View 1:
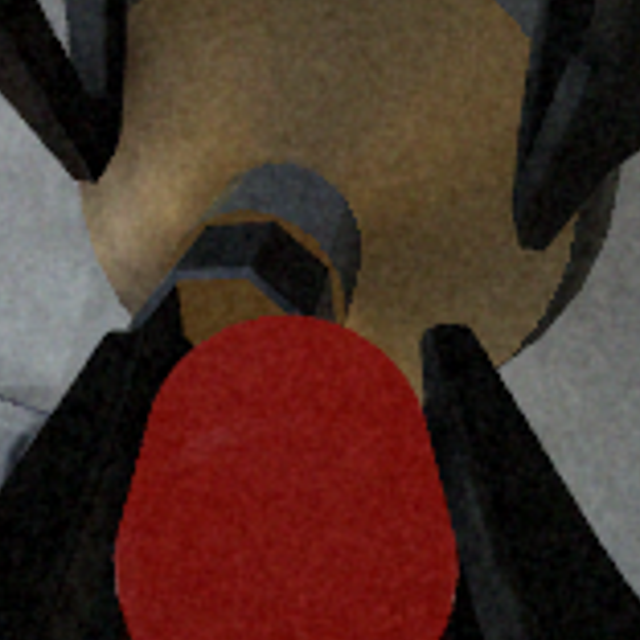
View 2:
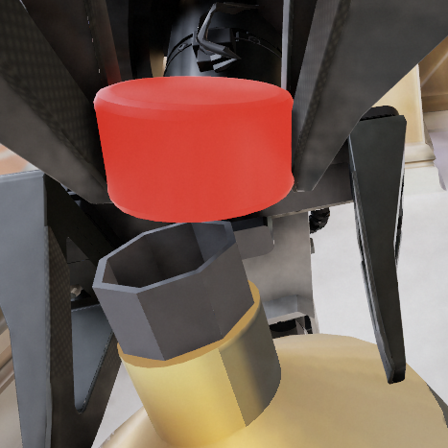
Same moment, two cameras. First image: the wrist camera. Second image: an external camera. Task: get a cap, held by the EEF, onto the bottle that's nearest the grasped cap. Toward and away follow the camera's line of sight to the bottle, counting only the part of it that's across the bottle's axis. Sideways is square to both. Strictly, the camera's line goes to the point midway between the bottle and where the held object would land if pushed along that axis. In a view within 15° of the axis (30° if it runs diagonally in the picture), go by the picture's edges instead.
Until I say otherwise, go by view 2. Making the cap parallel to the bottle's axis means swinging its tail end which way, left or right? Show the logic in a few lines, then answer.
Leading end at [209, 189]
20 mm back along its center line: [201, 88]
If it were straight, that would be at [179, 90]
The difference has a component of 21.8 px right
At about 6.16 px/mm, that's 21.8 / 6.16 = 3.5 mm
Its tail end leans asin(3.5 / 20) = 10° that way, so its leading end points left
=> left

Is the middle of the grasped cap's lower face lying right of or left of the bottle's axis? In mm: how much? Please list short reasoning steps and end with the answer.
Leading end at [209, 189], bottle at [168, 250]
Gap along the axis ≈ 11.8 mm
Pushed straight on, it lands at [225, 240]
Its miss has a component of 56.6 px right
Scale that way ≈ 5.59 px/mm
Offset = 56.6 / 5.59 = 10.1 mm
=> right, 10.1 mm

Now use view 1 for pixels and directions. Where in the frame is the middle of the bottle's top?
[222, 362]

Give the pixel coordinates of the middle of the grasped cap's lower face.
[286, 443]

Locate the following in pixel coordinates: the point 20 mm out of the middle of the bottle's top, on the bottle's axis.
[173, 461]

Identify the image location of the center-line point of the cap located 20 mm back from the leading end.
[285, 582]

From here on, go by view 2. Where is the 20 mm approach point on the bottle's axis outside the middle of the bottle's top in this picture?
[135, 159]

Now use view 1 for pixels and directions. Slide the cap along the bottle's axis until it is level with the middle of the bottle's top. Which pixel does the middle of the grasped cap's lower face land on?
[304, 385]
